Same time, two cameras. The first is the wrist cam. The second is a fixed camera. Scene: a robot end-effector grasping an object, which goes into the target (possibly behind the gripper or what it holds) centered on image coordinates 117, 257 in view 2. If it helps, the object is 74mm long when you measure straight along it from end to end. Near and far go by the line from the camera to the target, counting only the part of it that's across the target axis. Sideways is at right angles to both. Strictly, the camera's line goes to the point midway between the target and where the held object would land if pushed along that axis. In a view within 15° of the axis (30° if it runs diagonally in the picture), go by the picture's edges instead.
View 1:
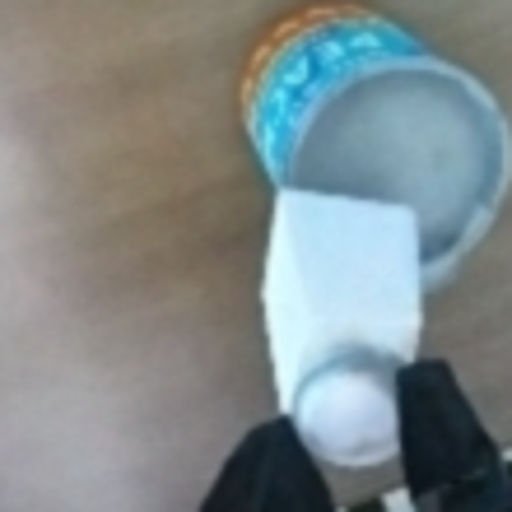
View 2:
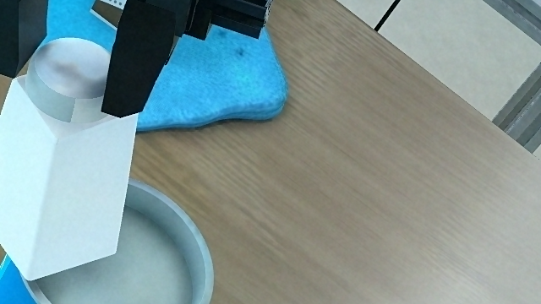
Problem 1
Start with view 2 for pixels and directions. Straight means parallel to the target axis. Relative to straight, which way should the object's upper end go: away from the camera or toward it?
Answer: Its upper end should go toward the camera.

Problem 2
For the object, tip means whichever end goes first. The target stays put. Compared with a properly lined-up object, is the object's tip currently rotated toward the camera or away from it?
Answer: The tip is rotated 2° toward the camera.

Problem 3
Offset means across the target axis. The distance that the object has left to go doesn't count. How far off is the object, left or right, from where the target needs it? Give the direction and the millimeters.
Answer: 25.4 mm left

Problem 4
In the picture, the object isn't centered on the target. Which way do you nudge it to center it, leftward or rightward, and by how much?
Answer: Rightward, 25.4 mm

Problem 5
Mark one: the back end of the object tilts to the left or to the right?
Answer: left

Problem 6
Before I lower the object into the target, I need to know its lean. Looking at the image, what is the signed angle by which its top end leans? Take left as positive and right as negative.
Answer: 9°

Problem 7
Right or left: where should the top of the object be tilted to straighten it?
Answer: right
